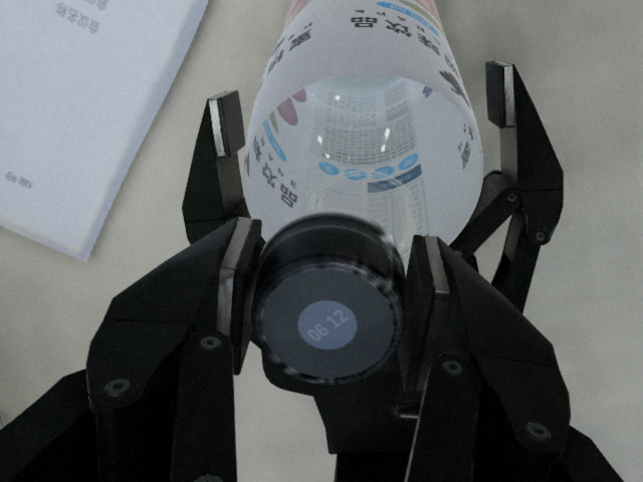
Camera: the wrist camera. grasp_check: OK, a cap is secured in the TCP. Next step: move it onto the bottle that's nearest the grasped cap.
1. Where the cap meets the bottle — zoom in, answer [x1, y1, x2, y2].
[120, 80, 450, 410]
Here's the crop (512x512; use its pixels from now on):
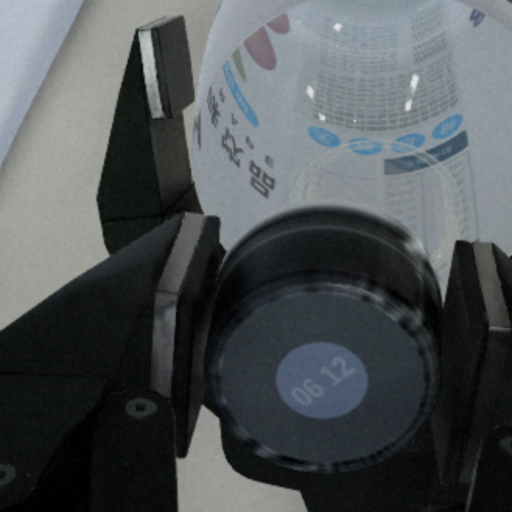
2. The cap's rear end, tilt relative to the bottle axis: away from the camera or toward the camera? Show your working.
If it were straight, the cap would be seen about 37° from end-on
It's seen about 30° from end-on
Its rear end leans 37 - 30 = 7° toward the camera, so its leading end points away from the camera
Final answer: toward
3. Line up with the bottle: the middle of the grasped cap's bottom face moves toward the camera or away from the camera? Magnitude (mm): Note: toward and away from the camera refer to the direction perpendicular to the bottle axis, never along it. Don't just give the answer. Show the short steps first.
Leading end at [328, 300], bottle at [374, 287]
Gap along the axis ≈ 4.4 mm
Pushed straight on, it lands at [329, 282]
Its miss has a component of 3.4 px toward the camera
Scale that way ≈ 5.63 px/mm
Offset = 3.4 / 5.63 = 0.6 mm
Final answer: away, 0.6 mm
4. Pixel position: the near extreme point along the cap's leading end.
[330, 197]
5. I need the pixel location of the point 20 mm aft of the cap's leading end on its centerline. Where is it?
[322, 381]
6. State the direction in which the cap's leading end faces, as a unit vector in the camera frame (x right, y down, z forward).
[0.05, -0.46, 0.89]
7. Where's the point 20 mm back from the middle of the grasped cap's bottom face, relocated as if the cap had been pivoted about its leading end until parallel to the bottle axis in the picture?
[321, 395]
